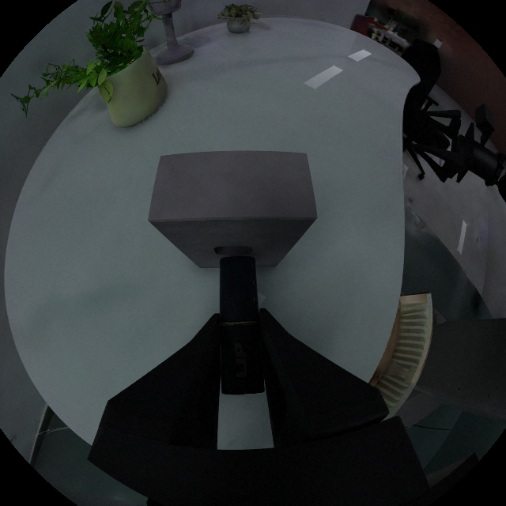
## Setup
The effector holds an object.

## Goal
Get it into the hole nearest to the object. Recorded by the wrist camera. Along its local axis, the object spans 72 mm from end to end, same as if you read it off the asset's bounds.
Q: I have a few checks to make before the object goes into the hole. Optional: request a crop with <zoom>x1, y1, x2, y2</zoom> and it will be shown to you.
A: <zoom>130, 200, 330, 400</zoom>
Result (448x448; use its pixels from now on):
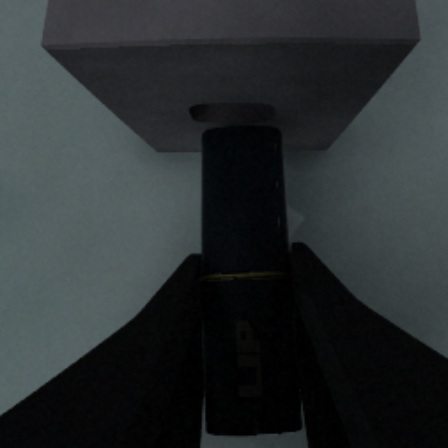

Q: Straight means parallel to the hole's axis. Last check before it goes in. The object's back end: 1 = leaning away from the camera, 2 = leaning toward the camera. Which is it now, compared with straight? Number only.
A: 2

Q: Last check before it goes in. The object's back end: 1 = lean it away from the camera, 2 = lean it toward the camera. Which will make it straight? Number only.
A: 1

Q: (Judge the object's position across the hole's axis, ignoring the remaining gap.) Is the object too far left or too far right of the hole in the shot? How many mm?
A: Right, 2.4 mm

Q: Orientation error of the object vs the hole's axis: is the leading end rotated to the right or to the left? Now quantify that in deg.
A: left, 1°

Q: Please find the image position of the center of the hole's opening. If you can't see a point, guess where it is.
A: [232, 113]

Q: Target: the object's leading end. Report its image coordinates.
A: [242, 141]

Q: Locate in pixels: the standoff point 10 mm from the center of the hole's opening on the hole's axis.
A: [232, 151]

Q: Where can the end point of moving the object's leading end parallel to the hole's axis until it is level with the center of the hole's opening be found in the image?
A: [241, 117]
